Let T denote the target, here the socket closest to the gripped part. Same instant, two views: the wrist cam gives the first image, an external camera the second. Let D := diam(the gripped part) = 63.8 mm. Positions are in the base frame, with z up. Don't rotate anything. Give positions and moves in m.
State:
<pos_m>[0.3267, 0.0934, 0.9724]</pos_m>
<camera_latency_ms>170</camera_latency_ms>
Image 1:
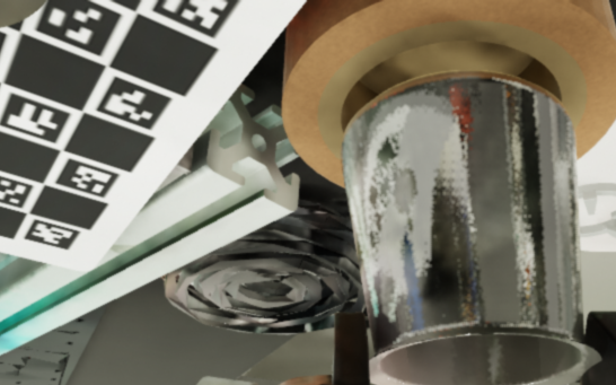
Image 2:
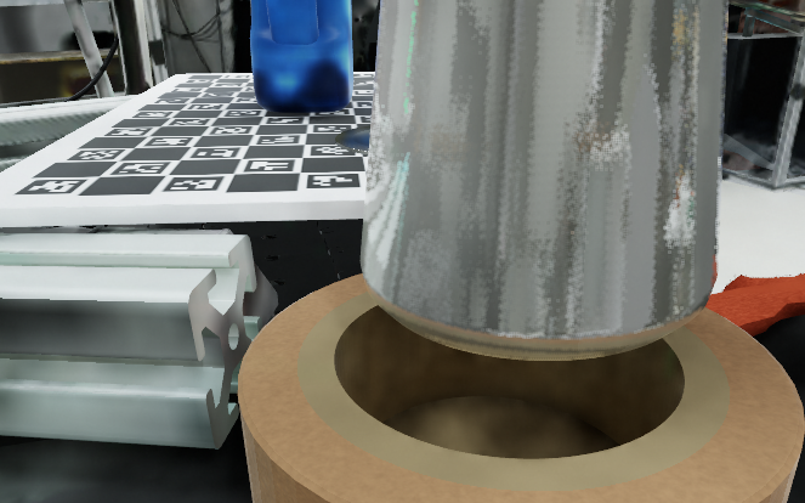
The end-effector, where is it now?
[0.3267, 0.0934, 0.9724]
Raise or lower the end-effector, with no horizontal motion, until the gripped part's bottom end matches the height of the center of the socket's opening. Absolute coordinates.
[0.3267, 0.0934, 0.9614]
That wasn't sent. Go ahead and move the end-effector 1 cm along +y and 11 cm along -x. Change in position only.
[-0.1100, 0.0100, 0.0000]
